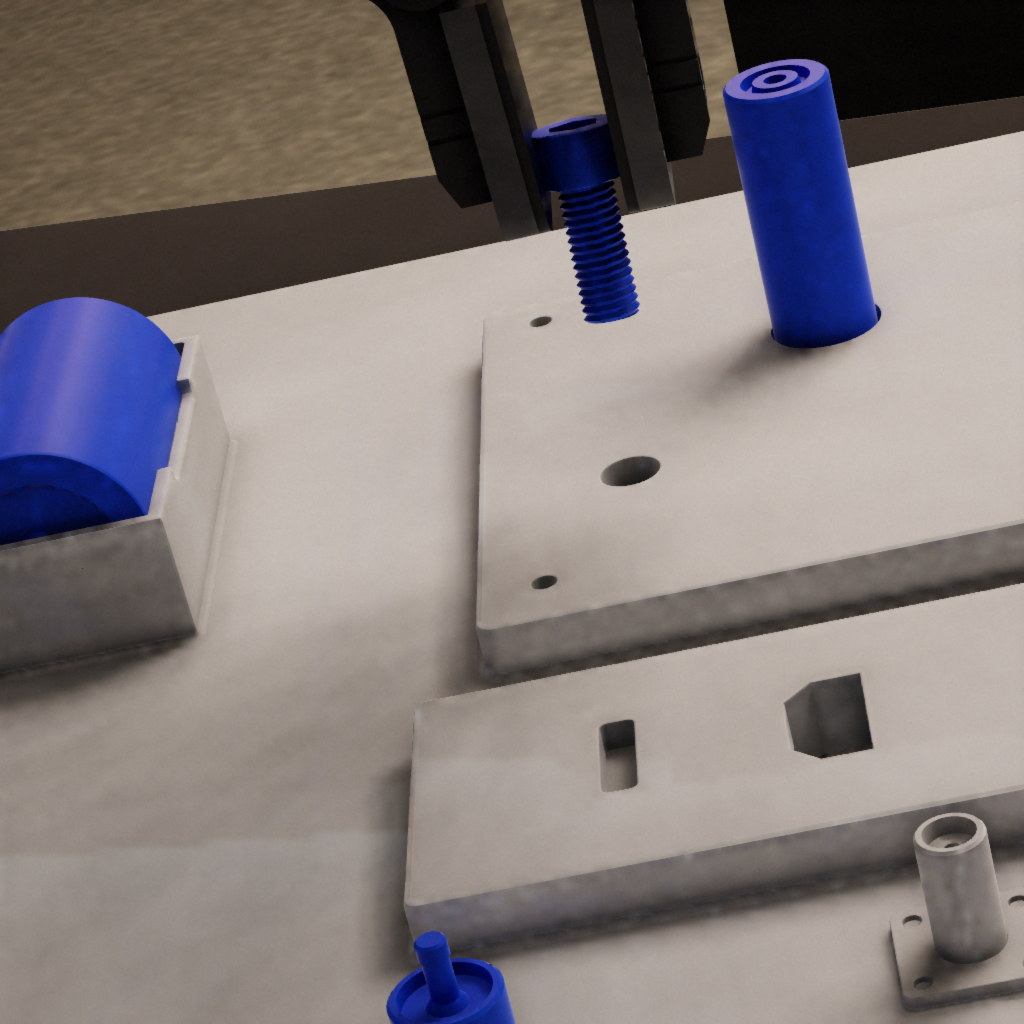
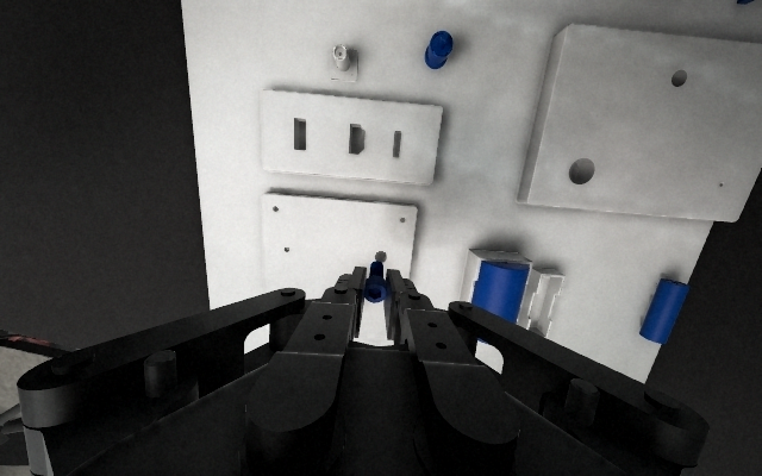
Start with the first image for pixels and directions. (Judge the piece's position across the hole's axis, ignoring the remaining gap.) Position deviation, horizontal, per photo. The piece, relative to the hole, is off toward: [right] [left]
Right
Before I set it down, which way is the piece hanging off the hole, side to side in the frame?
Right
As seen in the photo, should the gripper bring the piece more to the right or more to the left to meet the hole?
It should bring it more to the left.
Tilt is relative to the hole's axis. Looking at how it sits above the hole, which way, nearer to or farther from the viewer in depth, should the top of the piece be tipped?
Toward the viewer
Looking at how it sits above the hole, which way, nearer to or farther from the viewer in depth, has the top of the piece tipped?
Away from the viewer
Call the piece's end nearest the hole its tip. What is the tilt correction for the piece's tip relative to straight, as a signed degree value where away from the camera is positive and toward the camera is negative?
+10.8°
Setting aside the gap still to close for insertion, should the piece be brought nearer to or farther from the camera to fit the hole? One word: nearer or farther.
farther
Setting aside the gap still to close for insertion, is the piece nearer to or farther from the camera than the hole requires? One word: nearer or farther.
nearer
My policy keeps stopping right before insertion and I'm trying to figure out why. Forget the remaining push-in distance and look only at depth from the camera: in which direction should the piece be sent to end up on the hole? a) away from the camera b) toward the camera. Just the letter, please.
a
